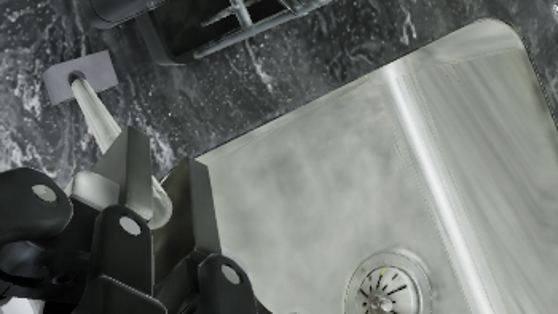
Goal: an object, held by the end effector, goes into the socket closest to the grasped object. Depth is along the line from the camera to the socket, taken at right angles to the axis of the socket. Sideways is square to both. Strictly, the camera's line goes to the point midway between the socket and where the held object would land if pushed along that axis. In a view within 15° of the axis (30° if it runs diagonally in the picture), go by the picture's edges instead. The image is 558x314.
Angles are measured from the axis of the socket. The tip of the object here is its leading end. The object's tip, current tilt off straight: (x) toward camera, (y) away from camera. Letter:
y

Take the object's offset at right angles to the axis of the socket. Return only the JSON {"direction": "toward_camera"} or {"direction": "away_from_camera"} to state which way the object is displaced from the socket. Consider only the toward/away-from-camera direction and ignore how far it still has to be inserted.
{"direction": "toward_camera"}

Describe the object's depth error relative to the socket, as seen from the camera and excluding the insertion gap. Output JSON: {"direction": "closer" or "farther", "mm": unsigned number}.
{"direction": "closer", "mm": 4.2}

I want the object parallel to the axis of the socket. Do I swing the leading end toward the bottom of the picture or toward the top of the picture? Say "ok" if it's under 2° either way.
down

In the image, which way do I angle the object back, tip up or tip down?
Tip down
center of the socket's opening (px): [76, 79]
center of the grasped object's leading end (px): [80, 86]
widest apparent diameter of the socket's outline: 19 px
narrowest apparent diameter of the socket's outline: 18 px
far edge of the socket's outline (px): [84, 74]
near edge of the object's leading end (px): [72, 90]
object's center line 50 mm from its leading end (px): [88, 101]

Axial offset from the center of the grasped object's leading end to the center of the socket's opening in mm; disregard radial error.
Hard to tell at this size: about 4 to 41 mm. A closer look would help.
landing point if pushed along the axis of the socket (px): [75, 89]
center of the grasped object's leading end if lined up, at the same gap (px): [82, 76]
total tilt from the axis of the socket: 20°
